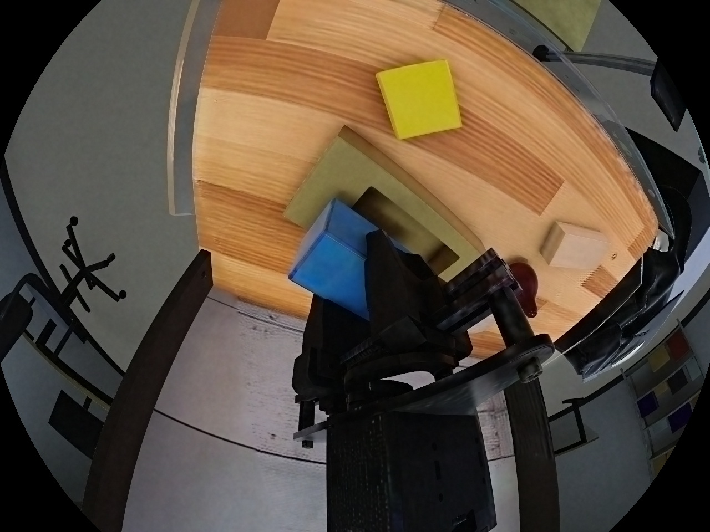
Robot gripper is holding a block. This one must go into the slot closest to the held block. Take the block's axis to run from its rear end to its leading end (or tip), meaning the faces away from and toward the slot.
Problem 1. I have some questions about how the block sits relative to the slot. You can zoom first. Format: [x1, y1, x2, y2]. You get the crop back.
[230, 100, 520, 390]
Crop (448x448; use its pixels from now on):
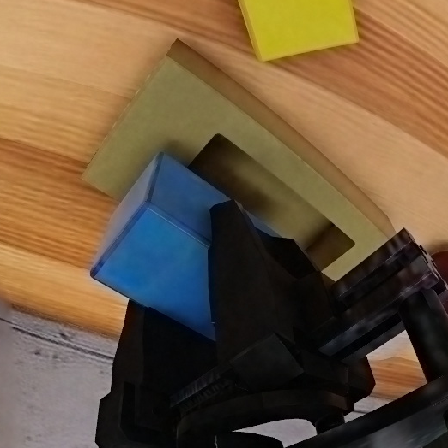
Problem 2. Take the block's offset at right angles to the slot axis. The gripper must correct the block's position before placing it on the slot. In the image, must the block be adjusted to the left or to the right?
To the right
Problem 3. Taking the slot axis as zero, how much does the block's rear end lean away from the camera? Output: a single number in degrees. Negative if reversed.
-1.9
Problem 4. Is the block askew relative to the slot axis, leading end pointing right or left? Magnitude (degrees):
left, 0.8°
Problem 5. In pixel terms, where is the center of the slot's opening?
[262, 223]
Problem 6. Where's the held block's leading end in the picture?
[214, 236]
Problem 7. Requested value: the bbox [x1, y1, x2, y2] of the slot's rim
[156, 131, 357, 291]
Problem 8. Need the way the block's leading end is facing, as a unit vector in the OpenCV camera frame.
[0.06, -0.63, 0.77]
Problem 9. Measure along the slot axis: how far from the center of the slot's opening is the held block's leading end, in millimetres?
8.3 mm
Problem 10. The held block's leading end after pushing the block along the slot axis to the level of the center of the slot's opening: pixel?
[215, 221]
